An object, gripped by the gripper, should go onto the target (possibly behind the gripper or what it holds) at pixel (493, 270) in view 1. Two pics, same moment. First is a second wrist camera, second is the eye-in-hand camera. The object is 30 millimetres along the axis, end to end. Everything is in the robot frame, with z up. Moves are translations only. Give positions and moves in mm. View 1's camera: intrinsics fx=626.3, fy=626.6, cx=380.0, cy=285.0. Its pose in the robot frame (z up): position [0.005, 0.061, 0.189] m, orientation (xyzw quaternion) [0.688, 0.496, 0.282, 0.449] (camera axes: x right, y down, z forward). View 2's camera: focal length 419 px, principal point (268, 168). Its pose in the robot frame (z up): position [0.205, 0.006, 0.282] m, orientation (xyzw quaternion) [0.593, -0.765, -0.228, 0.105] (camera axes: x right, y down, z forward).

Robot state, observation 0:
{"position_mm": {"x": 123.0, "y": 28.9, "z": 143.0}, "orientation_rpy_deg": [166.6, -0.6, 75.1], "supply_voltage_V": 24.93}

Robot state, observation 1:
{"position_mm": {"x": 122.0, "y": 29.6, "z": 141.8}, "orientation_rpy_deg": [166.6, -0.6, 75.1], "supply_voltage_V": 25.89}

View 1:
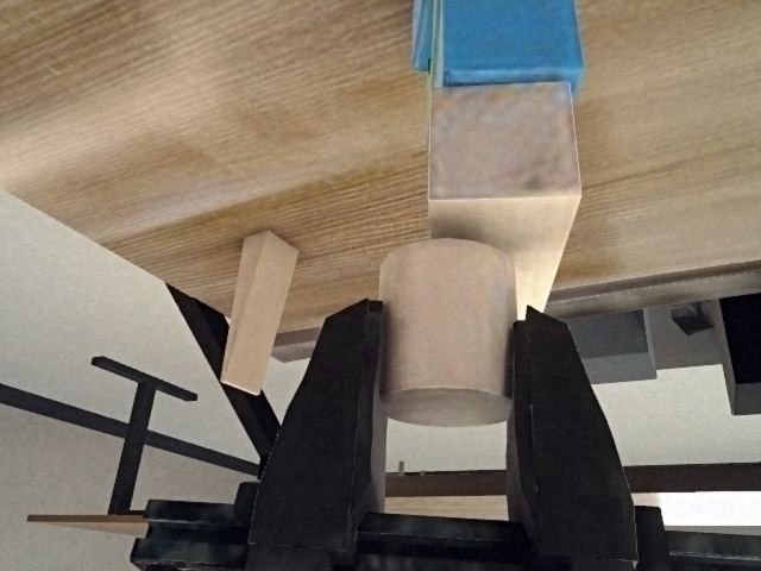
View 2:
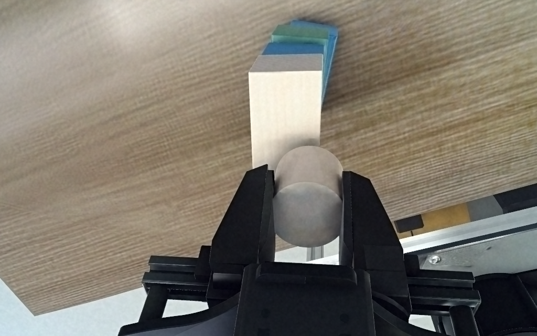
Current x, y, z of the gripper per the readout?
{"x": 122.0, "y": 29.6, "z": 141.8}

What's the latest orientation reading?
[166.6, -0.6, 75.1]

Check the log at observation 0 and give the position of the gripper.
{"x": 123.0, "y": 28.9, "z": 143.0}

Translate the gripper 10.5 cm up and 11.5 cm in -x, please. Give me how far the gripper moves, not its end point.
{"x": -115.0, "y": 0.0, "z": 105.0}
